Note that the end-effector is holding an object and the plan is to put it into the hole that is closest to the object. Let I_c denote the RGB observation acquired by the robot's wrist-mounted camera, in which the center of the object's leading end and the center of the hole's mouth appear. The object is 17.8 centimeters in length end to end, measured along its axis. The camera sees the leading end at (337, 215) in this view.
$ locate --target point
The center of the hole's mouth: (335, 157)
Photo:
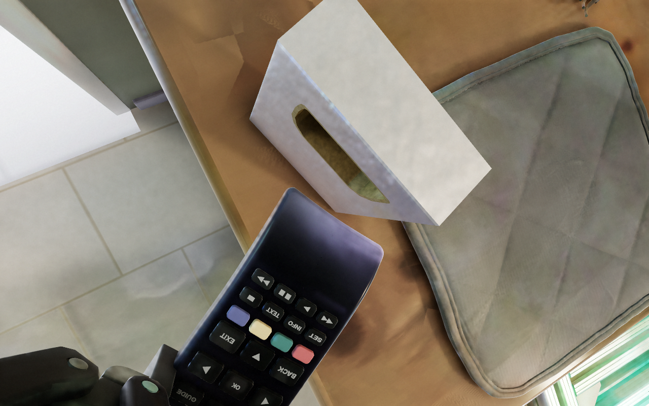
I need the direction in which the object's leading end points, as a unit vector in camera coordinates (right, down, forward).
[0.57, -0.82, 0.00]

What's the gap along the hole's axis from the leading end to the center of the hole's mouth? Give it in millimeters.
16 mm

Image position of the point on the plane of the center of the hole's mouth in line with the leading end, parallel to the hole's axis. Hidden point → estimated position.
(366, 186)

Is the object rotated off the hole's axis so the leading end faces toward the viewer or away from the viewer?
Toward

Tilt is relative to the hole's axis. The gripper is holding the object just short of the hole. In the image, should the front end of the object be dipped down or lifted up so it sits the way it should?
down

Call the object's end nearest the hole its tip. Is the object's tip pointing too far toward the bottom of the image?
No
